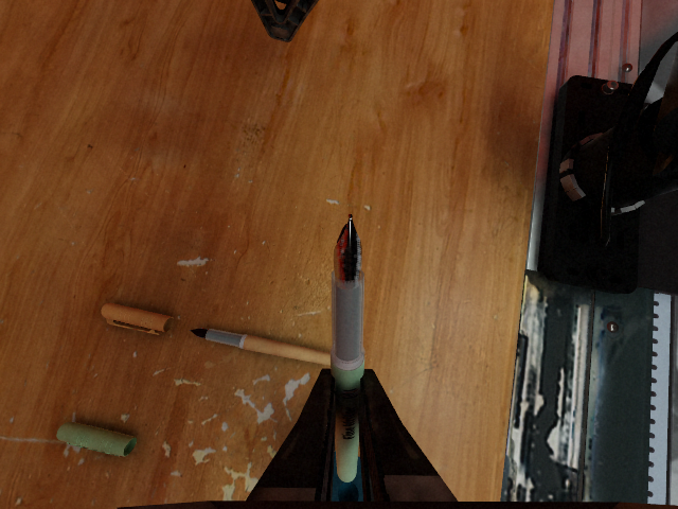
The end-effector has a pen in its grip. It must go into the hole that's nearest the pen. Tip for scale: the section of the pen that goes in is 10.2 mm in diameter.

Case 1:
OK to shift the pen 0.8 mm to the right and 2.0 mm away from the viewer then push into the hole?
No. Swing the pen's rear end 4° away from the viewer, pivoting on its leading end. Then make that move, and guide it straight in.
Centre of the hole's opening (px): (348,494)
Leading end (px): (346,471)
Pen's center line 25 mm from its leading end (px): (346,443)
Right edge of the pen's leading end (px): (356,471)
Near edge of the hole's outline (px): (348,507)
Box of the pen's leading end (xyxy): [337, 459, 356, 483]
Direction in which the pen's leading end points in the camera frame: [0.01, 0.89, 0.46]
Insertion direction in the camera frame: [0.01, 0.92, 0.40]
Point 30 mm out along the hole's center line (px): (348,460)
